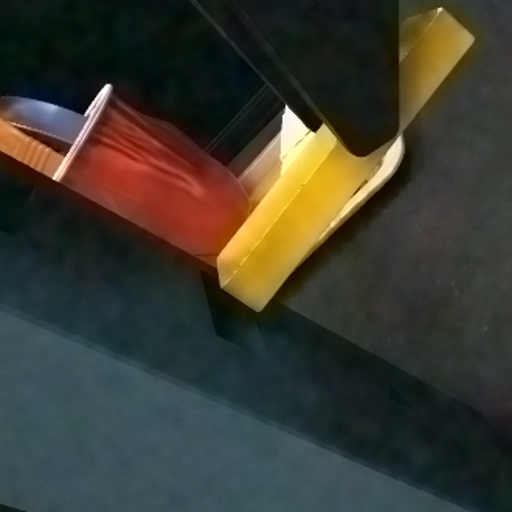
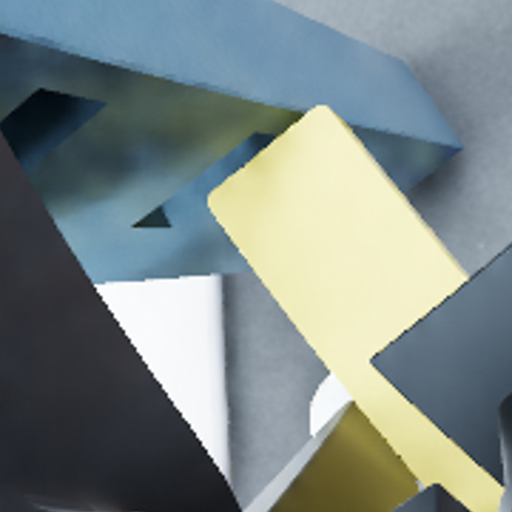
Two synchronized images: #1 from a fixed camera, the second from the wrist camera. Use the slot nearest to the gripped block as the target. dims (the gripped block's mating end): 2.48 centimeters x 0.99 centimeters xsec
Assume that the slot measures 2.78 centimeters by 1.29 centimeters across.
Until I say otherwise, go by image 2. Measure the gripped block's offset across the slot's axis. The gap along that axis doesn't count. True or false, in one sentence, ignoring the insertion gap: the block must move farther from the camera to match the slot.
True, it must move farther from the camera.

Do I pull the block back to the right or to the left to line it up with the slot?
left

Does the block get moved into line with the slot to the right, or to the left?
left

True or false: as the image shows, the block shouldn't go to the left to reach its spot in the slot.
False

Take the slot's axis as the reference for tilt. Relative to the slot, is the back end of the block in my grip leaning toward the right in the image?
Yes

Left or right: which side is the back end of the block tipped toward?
Right

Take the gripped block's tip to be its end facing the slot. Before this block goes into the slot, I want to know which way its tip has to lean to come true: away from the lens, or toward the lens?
Away from the lens

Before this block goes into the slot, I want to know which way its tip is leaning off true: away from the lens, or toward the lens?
Toward the lens
